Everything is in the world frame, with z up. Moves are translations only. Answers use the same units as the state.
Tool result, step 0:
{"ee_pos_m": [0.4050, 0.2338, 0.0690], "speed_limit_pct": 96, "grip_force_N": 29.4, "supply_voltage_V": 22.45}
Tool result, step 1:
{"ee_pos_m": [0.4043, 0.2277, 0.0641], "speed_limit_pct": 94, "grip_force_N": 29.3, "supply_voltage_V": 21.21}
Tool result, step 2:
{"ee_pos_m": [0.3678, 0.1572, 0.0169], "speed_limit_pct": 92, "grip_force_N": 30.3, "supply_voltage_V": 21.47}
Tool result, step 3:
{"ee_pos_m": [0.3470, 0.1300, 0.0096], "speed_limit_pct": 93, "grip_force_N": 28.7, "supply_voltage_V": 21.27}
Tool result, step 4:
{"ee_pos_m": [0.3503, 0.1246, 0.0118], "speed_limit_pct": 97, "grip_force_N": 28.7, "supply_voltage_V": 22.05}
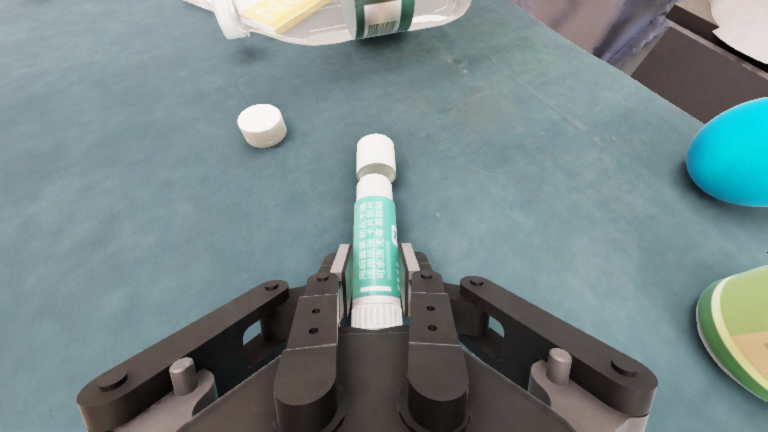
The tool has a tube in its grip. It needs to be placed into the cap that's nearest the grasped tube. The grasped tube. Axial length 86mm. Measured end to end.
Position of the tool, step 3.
[0.3470, 0.1300, 0.0096]
